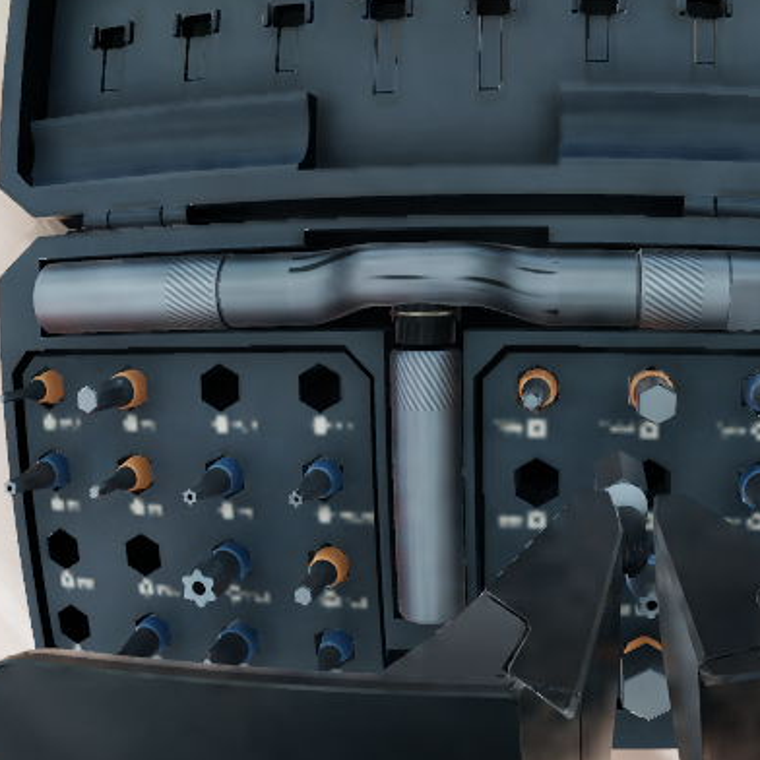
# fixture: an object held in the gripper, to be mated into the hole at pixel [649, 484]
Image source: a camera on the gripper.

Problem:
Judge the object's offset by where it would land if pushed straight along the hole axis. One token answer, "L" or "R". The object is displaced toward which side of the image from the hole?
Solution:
L
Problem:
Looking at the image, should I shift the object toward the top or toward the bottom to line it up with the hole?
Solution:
Shift it toward the bottom of the image.
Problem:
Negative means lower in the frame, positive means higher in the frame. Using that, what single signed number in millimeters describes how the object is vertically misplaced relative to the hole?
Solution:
+6.6 mm
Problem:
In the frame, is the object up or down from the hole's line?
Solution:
It's up from the line in the frame.
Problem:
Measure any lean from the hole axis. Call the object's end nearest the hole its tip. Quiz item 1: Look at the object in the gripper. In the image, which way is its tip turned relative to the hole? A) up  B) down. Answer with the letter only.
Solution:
A
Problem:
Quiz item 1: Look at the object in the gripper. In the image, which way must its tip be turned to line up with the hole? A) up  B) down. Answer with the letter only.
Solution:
B
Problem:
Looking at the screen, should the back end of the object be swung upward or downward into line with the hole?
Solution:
upward
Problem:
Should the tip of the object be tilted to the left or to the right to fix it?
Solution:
The tip should be tilted to the right.
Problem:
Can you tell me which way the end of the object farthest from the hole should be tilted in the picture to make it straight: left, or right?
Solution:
Left
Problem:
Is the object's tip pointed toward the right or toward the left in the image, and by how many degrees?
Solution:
Toward the left, 2°
